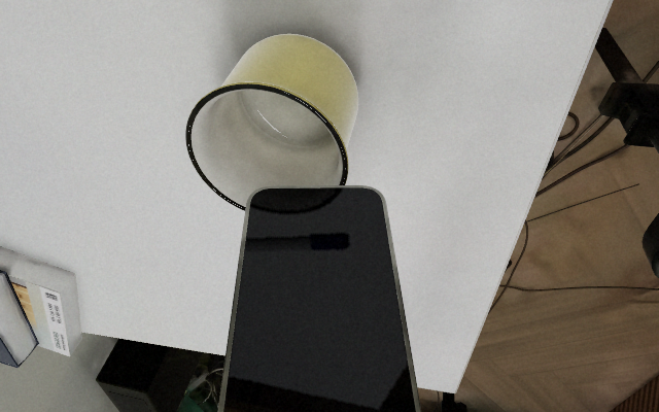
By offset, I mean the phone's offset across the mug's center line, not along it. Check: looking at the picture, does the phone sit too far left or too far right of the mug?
Too far right
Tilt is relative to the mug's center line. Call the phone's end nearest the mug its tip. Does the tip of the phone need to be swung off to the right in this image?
Yes.
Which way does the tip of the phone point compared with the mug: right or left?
Left
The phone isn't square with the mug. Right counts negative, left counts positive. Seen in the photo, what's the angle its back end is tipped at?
-12.8°
